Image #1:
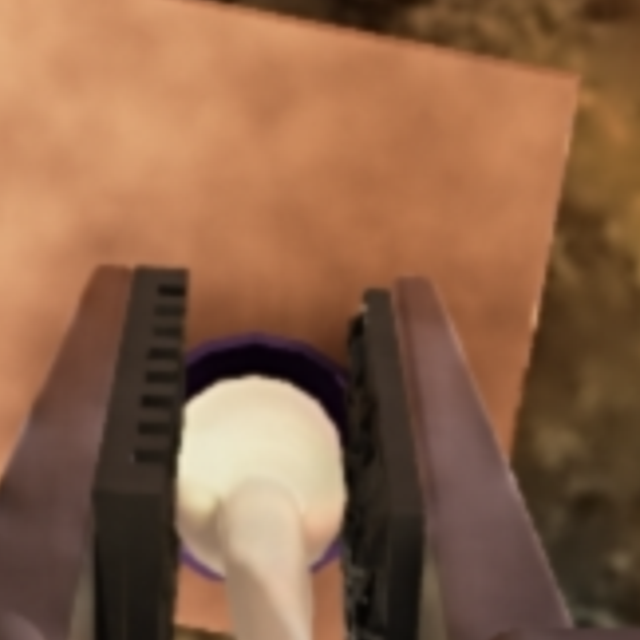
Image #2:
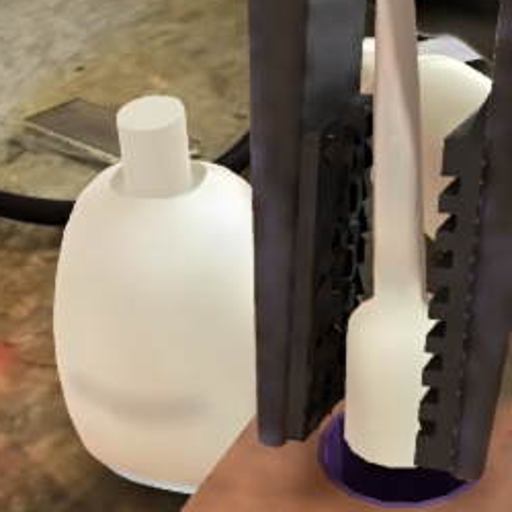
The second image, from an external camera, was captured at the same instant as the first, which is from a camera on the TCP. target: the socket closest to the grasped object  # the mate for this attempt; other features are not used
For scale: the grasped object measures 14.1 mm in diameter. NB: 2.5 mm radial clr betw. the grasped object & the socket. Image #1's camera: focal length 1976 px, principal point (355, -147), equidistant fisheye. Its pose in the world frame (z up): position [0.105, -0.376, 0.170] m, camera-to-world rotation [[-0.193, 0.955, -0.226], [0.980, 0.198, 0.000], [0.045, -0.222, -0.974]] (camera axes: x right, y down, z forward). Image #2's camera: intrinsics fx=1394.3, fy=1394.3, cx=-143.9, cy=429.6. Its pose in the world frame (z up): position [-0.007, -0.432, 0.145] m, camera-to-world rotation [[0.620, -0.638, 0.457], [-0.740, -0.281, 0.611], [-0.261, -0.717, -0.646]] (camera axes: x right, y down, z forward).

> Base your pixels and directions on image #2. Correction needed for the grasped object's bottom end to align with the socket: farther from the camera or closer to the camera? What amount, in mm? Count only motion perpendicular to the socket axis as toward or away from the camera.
0.0 mm
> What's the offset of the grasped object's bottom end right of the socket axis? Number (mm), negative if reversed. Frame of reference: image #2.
0.1
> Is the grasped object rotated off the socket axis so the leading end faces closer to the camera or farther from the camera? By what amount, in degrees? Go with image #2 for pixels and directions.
4.8 deg closer
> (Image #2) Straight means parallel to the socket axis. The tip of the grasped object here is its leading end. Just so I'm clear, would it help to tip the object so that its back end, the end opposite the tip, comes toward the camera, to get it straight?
Yes
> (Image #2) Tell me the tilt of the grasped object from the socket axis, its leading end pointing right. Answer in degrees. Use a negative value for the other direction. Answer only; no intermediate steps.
0.2
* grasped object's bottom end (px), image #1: (253, 464)
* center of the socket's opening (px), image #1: (255, 460)
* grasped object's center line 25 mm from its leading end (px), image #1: (259, 524)
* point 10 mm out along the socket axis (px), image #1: (254, 471)
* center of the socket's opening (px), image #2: (402, 448)
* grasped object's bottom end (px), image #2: (403, 431)
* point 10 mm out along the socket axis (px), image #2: (401, 392)
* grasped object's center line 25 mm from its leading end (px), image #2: (400, 268)
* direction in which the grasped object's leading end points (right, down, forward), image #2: [0.24, 0.77, 0.59]
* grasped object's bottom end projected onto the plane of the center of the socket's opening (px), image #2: (403, 448)
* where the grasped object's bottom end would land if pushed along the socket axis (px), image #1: (253, 461)
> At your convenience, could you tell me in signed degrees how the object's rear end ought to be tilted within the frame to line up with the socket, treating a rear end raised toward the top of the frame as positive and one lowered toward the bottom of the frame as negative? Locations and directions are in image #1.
+4.6°
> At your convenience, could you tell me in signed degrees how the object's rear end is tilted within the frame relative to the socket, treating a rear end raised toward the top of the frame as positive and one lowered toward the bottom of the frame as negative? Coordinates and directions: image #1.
-4.6°
